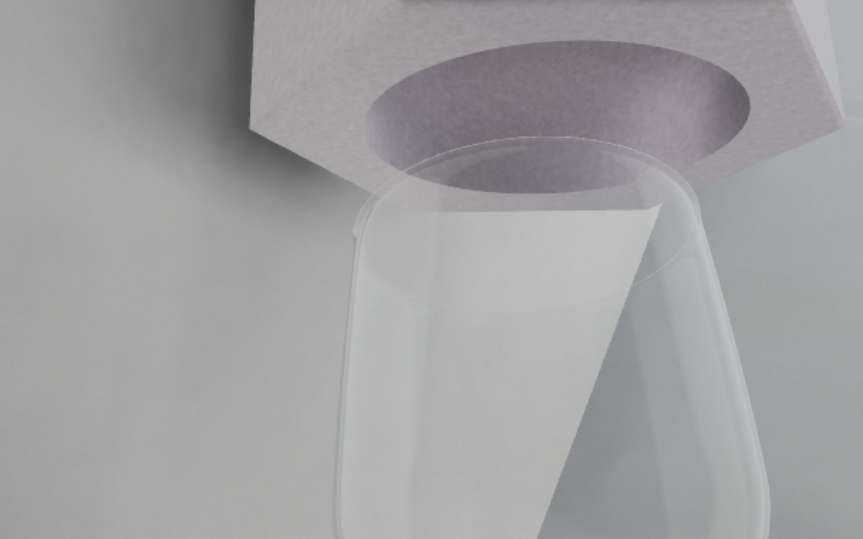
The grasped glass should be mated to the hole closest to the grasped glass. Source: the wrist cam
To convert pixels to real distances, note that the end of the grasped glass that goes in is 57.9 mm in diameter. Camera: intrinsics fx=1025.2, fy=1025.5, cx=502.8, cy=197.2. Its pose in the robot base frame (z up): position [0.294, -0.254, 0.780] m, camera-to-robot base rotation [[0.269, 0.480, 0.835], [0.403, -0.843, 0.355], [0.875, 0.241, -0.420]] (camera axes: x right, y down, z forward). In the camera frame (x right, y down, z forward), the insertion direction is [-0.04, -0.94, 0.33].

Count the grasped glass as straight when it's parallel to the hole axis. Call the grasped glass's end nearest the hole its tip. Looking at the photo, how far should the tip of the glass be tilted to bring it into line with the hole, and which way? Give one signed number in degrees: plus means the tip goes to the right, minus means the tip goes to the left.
2°

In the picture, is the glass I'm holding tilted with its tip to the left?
Yes

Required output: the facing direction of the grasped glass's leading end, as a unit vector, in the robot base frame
[0.03, 0.88, -0.47]

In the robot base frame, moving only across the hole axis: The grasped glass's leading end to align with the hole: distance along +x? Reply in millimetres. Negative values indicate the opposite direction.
-5.8

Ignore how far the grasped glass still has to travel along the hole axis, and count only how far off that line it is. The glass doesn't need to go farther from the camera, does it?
No, it doesn't.

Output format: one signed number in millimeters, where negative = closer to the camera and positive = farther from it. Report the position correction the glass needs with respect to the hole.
-7.2

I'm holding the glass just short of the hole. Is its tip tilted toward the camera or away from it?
Away from the camera.

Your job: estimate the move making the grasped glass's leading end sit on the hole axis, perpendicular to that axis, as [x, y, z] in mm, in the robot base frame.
[-5.8, 1.7, 6.7]

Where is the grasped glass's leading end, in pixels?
[526, 235]

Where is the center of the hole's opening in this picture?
[555, 130]

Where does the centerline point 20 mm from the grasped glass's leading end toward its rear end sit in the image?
[535, 352]

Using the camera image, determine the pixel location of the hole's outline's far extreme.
[556, 193]

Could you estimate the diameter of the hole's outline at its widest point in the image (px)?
387 px

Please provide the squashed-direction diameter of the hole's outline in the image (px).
151 px

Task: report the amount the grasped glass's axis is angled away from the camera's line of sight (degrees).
60°

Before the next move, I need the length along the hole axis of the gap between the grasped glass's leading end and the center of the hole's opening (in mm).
14.5 mm

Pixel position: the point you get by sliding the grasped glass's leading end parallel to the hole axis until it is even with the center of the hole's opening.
[522, 149]
